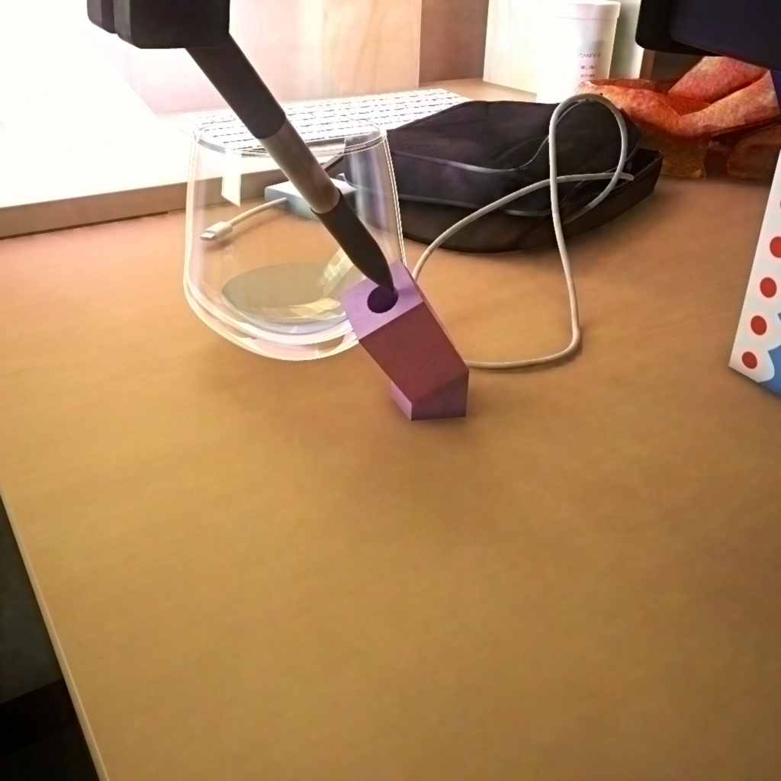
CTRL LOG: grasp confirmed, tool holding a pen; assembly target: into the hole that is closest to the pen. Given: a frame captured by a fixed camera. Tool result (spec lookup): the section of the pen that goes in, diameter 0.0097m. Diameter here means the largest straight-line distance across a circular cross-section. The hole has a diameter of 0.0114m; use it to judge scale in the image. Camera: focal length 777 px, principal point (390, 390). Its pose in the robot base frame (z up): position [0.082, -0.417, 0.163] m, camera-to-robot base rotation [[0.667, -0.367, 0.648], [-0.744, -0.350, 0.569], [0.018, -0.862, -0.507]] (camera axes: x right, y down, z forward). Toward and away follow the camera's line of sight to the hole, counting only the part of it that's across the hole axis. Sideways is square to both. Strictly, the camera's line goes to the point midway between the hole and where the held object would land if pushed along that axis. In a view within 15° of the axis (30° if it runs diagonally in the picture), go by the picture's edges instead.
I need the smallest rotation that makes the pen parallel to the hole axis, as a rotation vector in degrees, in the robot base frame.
[-1, 2, -1]
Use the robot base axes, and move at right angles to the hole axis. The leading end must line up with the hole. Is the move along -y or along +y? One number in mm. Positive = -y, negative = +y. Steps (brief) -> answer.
Move right ≈ -4.3 mm, along [0.71, -0.44, 0.55]
Move to the far side ≈ 1.0 mm, along [0.32, 0.90, 0.30]
y: -4.3 × -0.44 + 1.0 × 0.9 = 2.8 mm
Answer: -2.8
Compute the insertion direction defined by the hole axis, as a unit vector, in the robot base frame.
[0.63, 0.04, -0.78]
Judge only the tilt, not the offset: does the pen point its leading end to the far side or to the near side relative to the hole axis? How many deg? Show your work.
If it were straight, the pen would be seen about 40° from end-on
It's seen about 38° from end-on
Its tail end leans 40 - 38 = 2° to the near side, so its leading end points to the far side
Answer: 2 degrees to the far side
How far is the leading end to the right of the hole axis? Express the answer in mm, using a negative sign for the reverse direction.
4.3
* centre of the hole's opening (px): (382, 298)
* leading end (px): (392, 290)
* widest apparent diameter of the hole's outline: 34 px
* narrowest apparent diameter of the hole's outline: 26 px
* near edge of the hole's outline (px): (390, 309)
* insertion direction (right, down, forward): [0.38, 0.43, 0.82]
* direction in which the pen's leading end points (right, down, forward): [0.37, 0.39, 0.84]
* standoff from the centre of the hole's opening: 1.7 mm
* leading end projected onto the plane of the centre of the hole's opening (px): (394, 292)
